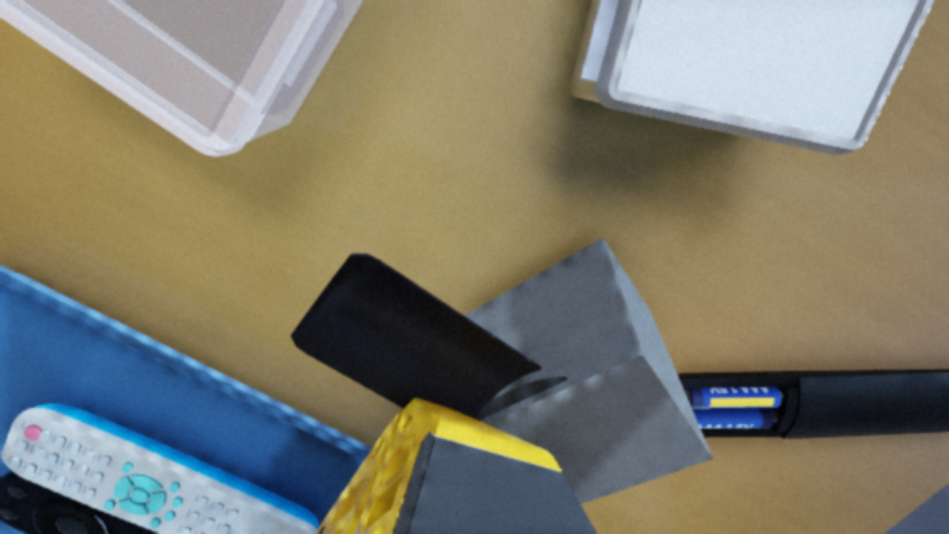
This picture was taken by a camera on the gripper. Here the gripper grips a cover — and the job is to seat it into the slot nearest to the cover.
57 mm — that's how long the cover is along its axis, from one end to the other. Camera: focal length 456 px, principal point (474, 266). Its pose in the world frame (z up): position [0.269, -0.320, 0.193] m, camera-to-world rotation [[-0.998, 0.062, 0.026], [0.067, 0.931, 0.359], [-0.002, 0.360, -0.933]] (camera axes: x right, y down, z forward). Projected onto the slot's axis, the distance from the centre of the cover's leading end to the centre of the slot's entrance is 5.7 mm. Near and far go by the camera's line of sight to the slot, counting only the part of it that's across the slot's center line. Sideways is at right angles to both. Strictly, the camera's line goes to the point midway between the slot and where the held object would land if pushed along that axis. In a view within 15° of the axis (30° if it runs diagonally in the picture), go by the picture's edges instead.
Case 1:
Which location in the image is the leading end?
(497, 398)

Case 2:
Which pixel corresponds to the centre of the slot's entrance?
(512, 397)

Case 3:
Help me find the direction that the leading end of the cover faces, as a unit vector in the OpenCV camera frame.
[0.79, 0.55, 0.28]

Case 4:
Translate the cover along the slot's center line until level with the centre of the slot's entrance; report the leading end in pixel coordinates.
(508, 411)

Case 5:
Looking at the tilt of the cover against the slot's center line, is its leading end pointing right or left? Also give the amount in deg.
right, 17°

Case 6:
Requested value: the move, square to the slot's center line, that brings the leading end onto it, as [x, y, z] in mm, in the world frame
[-1.4, -0.9, -5.5]

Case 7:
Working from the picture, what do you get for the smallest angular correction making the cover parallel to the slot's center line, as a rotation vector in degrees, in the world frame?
[3, 2, -16]

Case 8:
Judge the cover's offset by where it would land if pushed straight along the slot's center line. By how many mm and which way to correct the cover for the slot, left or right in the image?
3.5 mm right

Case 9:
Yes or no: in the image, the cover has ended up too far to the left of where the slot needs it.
Yes

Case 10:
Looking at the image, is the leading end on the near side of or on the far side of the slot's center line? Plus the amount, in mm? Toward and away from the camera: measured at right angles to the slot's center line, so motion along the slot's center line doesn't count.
near side, 4.6 mm

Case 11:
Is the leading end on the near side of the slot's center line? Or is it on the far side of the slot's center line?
near side
